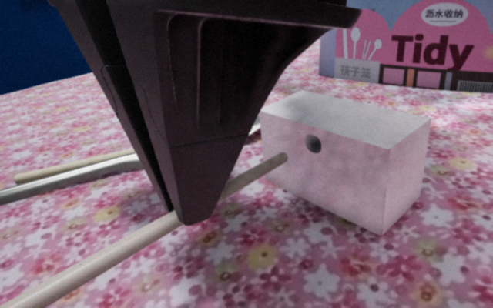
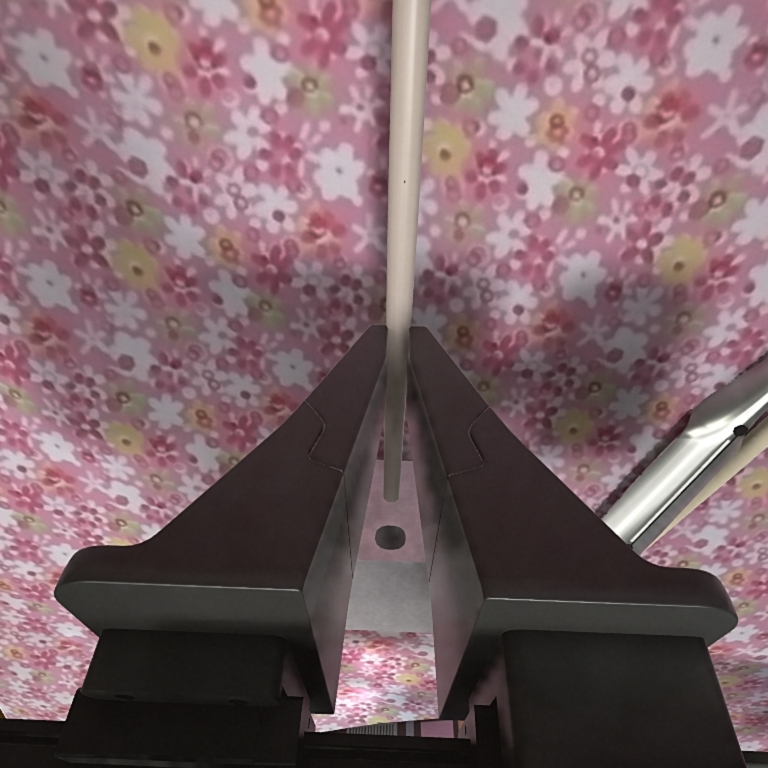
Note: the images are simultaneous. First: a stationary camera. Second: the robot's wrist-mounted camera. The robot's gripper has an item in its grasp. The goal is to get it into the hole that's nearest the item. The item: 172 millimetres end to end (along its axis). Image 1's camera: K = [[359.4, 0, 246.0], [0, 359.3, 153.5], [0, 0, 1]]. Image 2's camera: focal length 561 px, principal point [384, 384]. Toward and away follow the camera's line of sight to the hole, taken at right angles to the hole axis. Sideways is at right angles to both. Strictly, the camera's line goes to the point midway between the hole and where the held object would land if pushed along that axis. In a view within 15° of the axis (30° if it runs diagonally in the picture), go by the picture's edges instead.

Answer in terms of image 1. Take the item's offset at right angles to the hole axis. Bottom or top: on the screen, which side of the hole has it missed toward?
top
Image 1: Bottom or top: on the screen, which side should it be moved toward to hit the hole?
bottom
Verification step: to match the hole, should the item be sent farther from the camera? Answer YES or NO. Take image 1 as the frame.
YES
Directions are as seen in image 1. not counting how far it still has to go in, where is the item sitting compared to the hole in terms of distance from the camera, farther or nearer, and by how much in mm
nearer, 1.6 mm
